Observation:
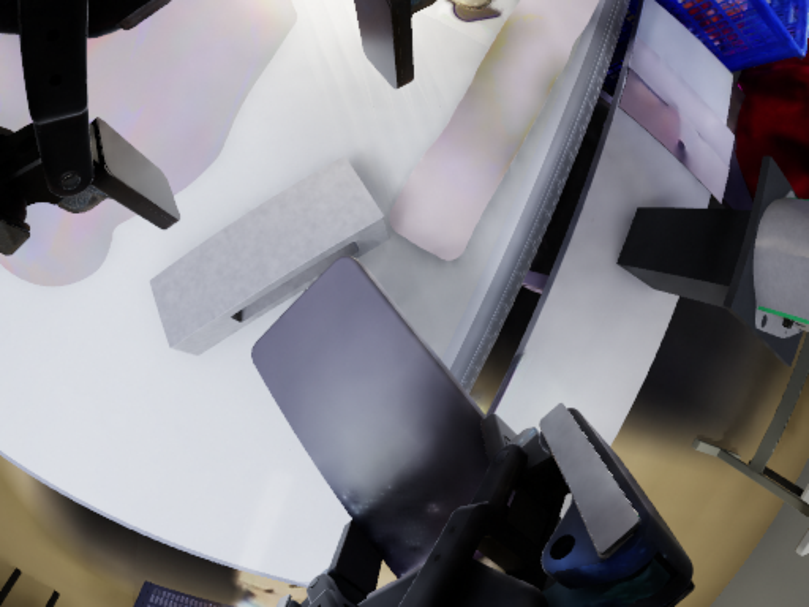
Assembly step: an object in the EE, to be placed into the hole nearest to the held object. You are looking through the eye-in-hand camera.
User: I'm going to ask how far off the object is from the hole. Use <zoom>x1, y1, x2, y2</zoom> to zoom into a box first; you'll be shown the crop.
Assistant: <zoom>60, 137, 530, 607</zoom>
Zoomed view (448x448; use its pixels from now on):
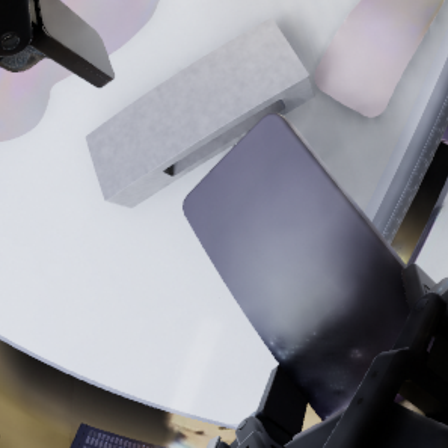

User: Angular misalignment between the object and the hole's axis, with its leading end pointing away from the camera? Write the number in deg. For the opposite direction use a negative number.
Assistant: 7

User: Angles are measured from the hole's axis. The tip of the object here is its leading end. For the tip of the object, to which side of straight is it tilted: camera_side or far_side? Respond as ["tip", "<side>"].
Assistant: ["tip", "far_side"]

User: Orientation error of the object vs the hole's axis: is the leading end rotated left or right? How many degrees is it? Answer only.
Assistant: left, 6 degrees

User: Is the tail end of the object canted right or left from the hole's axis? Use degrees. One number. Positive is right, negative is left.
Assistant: 6

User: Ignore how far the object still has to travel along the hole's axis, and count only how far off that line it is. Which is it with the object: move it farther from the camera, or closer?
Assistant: Move it farther from the camera, 5.2 mm.

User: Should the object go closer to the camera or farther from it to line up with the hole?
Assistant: Farther

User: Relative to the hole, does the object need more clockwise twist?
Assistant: Yes.

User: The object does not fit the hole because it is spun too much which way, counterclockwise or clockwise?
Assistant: counterclockwise
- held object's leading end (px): (227, 159)
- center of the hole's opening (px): (223, 139)
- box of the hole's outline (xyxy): [161, 98, 286, 177]
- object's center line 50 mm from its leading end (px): (277, 232)
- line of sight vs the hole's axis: 64 degrees
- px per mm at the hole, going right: 1.7
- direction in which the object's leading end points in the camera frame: [-0.59, -0.73, 0.36]
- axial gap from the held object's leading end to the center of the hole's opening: 0.0143 m
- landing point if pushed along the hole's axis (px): (217, 137)
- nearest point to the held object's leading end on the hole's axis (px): (234, 159)
